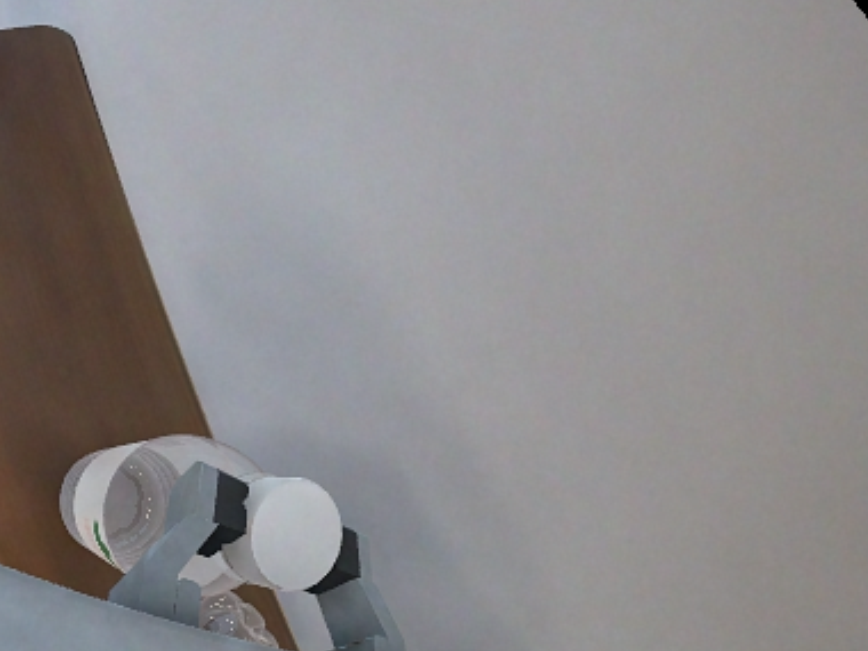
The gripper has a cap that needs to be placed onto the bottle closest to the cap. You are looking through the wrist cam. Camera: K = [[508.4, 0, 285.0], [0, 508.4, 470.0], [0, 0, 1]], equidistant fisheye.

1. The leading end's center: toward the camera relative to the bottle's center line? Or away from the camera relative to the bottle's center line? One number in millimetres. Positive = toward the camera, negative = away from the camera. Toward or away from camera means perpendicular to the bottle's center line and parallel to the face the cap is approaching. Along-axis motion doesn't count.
-1
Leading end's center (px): (264, 530)
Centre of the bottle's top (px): (260, 528)
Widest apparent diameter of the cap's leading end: 106 px
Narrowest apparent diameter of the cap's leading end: 91 px
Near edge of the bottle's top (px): (209, 520)
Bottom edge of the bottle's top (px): (250, 584)
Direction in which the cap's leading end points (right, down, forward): [-0.55, 0.03, 0.84]
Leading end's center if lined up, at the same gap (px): (262, 529)
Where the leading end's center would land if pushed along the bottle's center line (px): (261, 530)
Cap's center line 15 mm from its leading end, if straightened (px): (293, 535)
